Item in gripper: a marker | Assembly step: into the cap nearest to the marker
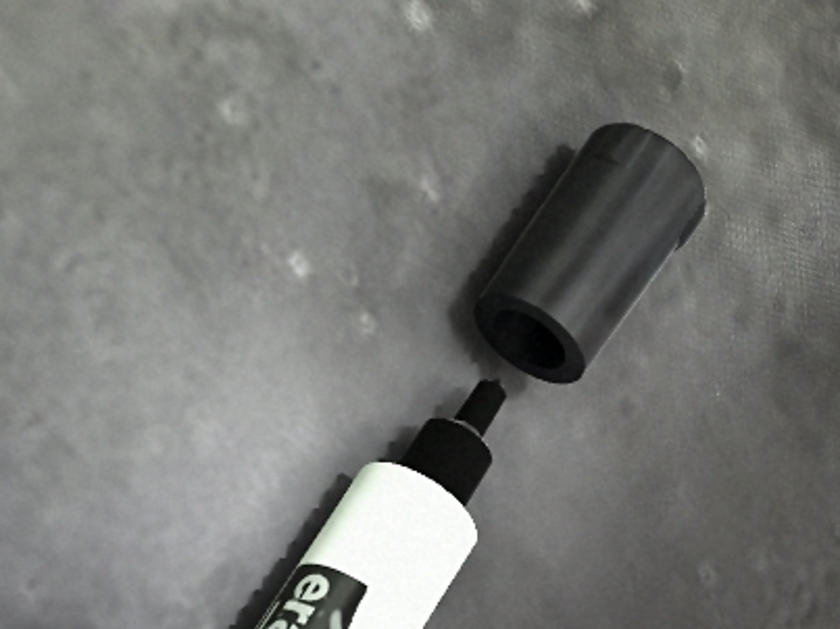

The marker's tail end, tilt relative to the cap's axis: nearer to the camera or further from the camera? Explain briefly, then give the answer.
If it were straight, the marker would be seen about 63° from end-on
It's seen about 59° from end-on
Its tail end leans 63 - 59 = 4° nearer to the camera, so its leading end points further from the camera
Answer: Nearer

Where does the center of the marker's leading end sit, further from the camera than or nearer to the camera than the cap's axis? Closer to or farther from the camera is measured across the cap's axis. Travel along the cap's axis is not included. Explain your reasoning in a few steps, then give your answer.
Leading end at (499, 379), cap at (528, 339)
Gap along the axis ≈ 5.0 mm
Pushed straight in, it lands at (520, 350)
Its miss has a component of 13.7 px further from the camera
Scale that way ≈ 3.81 px/mm
Offset = 13.7 / 3.81 = 3.6 mm
Answer: Further
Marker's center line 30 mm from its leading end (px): (378, 567)
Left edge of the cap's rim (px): (493, 315)
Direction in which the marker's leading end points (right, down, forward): [0.47, -0.67, 0.58]
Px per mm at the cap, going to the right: 8.0
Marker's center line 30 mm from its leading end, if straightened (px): (366, 567)
